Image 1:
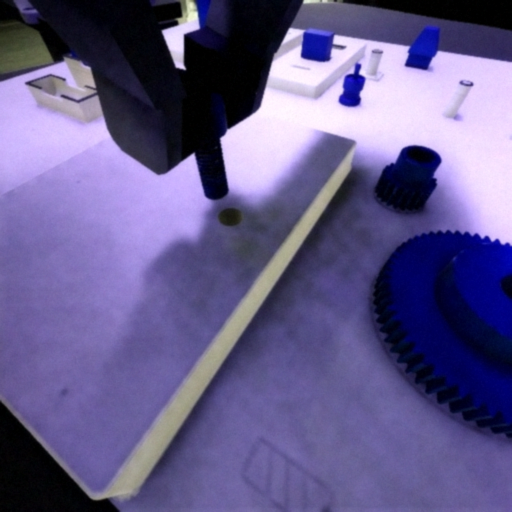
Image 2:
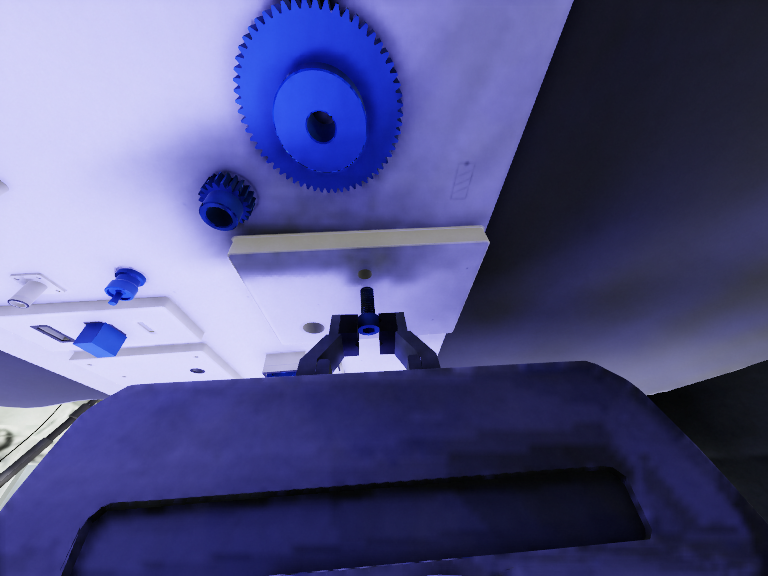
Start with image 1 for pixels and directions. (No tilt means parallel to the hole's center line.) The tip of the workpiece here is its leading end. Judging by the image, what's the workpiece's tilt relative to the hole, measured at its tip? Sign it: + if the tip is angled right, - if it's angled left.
3°

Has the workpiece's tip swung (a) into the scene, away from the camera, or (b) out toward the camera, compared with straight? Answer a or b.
b

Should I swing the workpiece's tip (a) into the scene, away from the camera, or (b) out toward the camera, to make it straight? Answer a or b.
a

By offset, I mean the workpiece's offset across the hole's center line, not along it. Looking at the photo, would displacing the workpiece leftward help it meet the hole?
No

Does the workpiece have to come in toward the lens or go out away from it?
in

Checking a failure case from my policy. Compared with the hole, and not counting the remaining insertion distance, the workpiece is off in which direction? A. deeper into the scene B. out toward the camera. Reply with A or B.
A
